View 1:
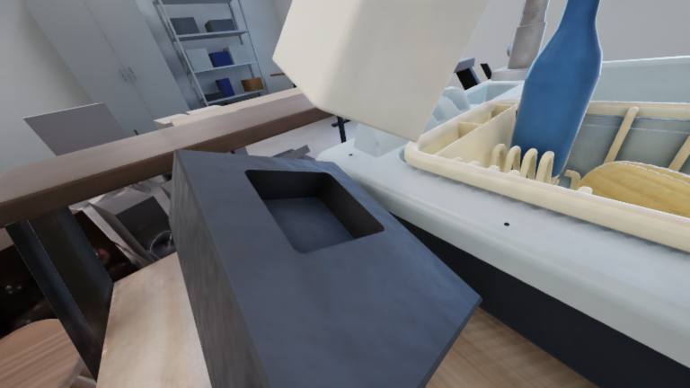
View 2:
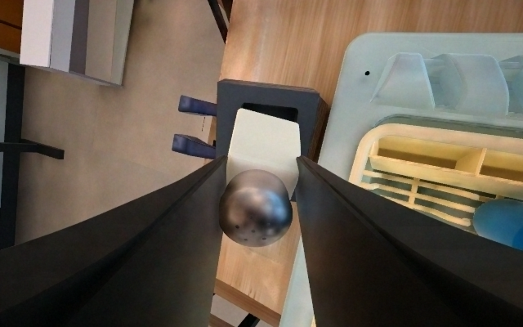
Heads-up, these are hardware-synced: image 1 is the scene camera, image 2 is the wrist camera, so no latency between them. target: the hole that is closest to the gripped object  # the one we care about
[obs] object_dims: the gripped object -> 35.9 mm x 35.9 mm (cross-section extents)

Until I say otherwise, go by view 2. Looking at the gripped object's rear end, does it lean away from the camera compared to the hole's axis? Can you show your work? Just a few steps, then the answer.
If it were straight, the gripped object would be seen about 19° from end-on
It's seen about 21° from end-on
Its rear end leans 21 - 19 = 2° away from the camera, so its leading end points towards the camera
Answer: yes
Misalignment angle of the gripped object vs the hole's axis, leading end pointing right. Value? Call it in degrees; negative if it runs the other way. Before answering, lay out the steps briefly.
Leading end at (261, 143)
50 mm back along its center line: (257, 187)
If it were straight, that would be at (258, 183)
The difference has a component of 0.6 px left
At about 2.46 px/mm, that's 0.6 / 2.46 = 0.2 mm
Its rear end leans asin(0.2 / 50) = 0° that way
Answer: 0
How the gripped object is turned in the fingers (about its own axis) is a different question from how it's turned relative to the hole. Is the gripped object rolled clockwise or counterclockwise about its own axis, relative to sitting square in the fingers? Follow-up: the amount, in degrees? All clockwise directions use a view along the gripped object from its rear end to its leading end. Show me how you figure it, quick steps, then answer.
Across its leading end, its midline runs from (232, 135) to (290, 151)
Square in the fingers, that would run from (231, 143) to (291, 144)
So it's rolled about 14° clockwise
Answer: clockwise, 14 deg
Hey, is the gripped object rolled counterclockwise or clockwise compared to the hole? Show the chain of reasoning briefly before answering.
Across its leading end, its midline runs from (232, 135) to (290, 151)
Matched to the hole, that would run from (231, 140) to (291, 146)
So it's rolled about 9° clockwise
Answer: clockwise
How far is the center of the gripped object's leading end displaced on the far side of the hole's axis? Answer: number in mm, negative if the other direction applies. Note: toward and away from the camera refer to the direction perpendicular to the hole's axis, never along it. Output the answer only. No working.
-3.4
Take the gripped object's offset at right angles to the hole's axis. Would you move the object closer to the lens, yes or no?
No
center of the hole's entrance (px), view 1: (317, 201)
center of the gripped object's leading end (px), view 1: (344, 103)
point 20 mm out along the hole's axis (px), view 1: (339, 152)
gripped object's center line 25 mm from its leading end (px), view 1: (387, 4)
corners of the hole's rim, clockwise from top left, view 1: (242, 169), (328, 172), (387, 230), (297, 255)
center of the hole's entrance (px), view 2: (267, 132)
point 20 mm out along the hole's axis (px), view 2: (266, 141)
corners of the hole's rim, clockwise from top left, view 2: (241, 102), (298, 108), (290, 161), (237, 155)
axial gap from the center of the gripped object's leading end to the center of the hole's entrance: 34.2 mm
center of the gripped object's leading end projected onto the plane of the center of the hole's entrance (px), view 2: (262, 128)
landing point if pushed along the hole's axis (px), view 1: (305, 196)
